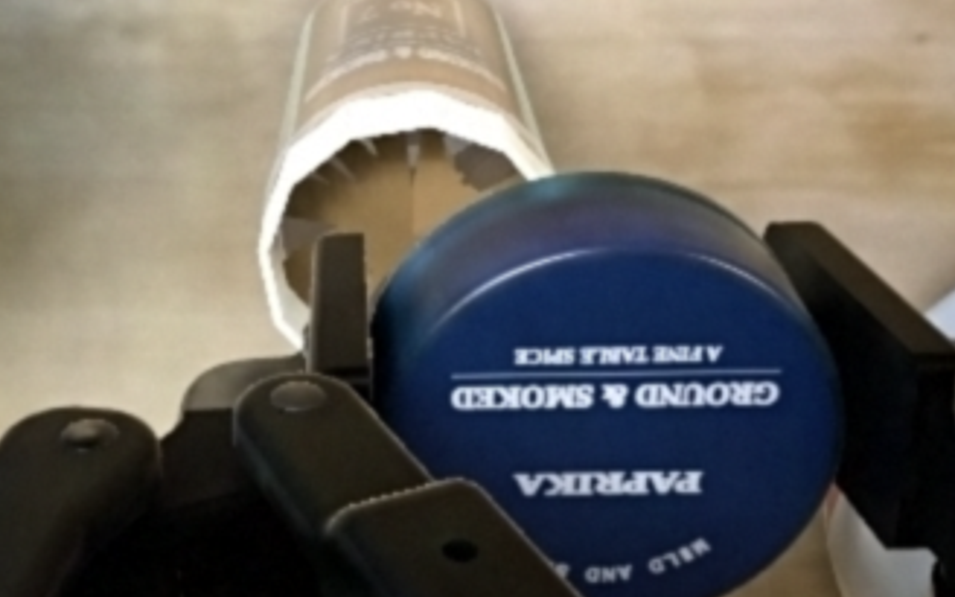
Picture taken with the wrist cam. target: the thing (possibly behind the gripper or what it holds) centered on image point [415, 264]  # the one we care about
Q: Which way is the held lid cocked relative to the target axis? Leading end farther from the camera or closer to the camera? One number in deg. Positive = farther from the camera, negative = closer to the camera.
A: -4.7
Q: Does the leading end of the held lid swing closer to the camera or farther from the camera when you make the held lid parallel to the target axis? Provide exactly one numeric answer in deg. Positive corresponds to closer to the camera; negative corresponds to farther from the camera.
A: -4.7
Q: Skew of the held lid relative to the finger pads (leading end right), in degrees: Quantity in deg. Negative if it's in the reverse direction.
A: 1.0
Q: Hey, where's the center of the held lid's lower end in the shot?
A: (580,367)
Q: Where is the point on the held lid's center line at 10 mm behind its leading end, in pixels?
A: (597,418)
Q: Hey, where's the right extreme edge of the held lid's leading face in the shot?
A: (801,327)
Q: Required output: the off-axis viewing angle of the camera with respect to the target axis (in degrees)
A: 25.3
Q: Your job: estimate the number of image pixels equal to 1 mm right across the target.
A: 6.9
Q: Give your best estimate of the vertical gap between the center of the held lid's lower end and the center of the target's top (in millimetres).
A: 34.9
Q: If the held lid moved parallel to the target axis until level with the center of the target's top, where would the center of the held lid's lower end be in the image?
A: (542,244)
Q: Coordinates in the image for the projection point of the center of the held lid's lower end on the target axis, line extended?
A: (425,389)
